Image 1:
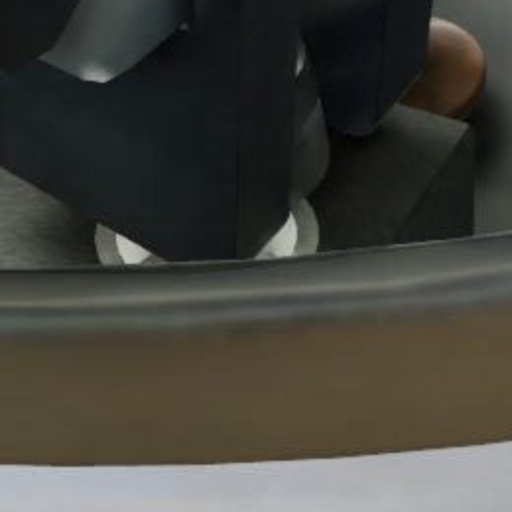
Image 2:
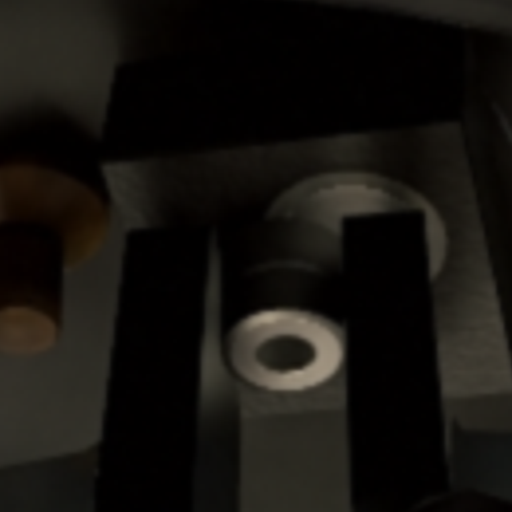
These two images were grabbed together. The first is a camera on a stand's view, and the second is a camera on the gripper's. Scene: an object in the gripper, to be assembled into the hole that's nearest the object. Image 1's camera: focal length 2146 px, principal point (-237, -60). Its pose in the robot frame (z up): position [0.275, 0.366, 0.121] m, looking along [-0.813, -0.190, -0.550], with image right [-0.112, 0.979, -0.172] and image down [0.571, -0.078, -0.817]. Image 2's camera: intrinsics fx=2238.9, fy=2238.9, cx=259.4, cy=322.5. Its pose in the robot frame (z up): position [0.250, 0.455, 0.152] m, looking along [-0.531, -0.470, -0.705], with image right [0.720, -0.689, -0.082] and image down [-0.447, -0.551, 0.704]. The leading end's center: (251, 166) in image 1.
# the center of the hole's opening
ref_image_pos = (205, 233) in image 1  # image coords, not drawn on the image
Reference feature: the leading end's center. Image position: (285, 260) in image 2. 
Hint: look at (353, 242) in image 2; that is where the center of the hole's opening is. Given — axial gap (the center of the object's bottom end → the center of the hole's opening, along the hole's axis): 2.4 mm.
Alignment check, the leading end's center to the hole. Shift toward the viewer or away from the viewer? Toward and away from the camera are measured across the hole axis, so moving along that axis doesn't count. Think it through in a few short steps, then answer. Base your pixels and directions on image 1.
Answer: Image 1: leading end at (251, 166), hole at (205, 233)
Image 2: leading end at (285, 260), hole at (353, 242)
Let g be the gap along the axis, d the offset away from image 1's camera, and s the offset to the right in image 1
s ≈ 3.5 mm
In image 1 it looks 4.6 mm out along the axis: 0.74 g + 0.68 d - 0.01 s = 4.6
In image 2 it looks -5.5 mm across the axis (right is positive): -0.71 d - 0.7 s = -5.5
Solving: g = 2.3 mm, d = 4.3 mm
So: Toward
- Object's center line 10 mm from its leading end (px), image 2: (286, 353)
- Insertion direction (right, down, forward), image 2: [0.08, -0.70, 0.71]
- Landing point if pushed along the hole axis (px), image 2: (287, 241)
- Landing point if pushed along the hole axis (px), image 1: (253, 191)
